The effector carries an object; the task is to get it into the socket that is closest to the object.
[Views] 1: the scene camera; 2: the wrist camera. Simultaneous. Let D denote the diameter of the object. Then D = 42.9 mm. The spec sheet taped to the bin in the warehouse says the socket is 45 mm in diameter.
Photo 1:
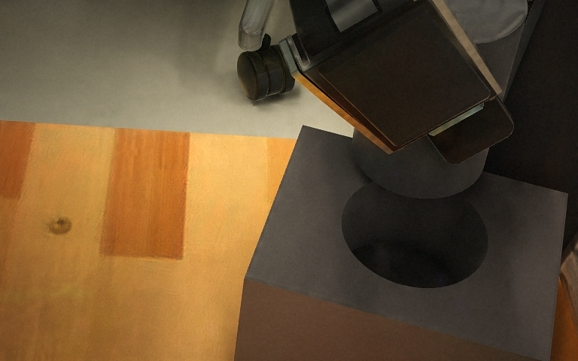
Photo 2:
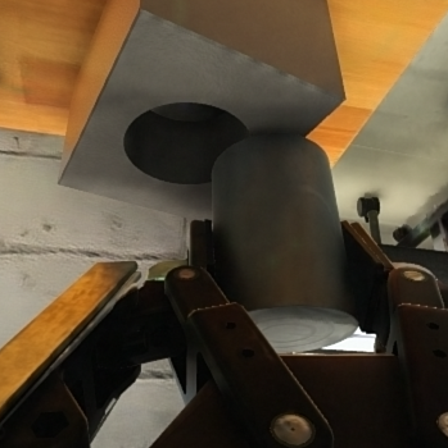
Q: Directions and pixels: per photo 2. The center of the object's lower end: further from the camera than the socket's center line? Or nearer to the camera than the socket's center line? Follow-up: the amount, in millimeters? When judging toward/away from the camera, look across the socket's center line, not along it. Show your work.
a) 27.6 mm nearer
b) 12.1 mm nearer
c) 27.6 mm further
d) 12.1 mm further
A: Photo 2: leading end at (269, 172), socket at (188, 148)
Photo 1: leading end at (418, 150), socket at (414, 229)
Let g be the gap along the axis, d the offset away from photo 2's camera, and s the offset to the right in photo 2
s ≈ 29.0 mm
In photo 2 it looks 8.3 mm out along the axis: 0.78 g + 0.62 d - 0.07 s = 8.3
In photo 1 it looks -5.9 mm across the axis (right is positive): 0.83 d - 0.55 s = -5.9
Solving: g = 3.6 mm, d = 12.1 mm
So: d

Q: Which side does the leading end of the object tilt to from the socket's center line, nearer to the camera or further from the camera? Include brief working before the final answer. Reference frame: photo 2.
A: If it were straight, the object would be seen about 55° from end-on
It's seen about 52° from end-on
Its back end leans 55 - 52 = 3° nearer to the camera, so its leading end points further from the camera
So: Further
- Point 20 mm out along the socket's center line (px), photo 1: (427, 184)
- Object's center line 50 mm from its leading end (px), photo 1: (445, 27)
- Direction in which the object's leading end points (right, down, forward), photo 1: [-0.07, 0.69, 0.72]
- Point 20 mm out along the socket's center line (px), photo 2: (187, 195)
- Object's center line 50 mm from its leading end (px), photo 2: (282, 298)
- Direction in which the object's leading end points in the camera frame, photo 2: [-0.01, -0.86, 0.51]
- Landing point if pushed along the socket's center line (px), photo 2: (269, 165)
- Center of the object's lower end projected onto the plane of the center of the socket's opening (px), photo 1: (416, 158)

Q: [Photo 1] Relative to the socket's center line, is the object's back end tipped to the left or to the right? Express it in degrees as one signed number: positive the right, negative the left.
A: -2

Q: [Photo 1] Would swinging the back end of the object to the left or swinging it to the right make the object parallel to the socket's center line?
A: Right
